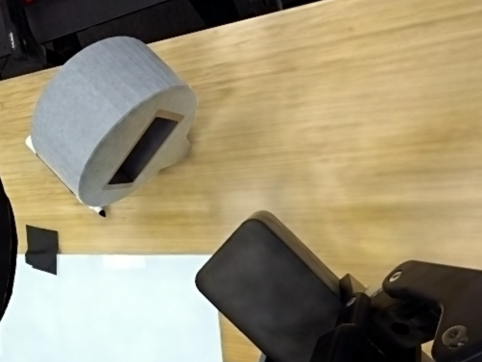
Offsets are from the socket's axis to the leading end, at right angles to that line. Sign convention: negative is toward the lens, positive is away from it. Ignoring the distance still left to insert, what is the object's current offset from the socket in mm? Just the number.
-33
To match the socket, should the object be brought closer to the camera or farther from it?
Farther
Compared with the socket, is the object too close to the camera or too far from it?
Too close
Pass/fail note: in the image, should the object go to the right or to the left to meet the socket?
To the right
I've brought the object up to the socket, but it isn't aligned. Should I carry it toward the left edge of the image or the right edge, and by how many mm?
The right edge, 2 mm
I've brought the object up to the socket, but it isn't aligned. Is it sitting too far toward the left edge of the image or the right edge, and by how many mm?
The left edge, 2 mm
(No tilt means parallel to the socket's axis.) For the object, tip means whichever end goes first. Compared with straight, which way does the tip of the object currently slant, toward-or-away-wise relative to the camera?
Away from the camera
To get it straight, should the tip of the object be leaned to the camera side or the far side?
Lean it 4° to the camera side.
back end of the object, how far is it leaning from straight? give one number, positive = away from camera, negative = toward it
-4°
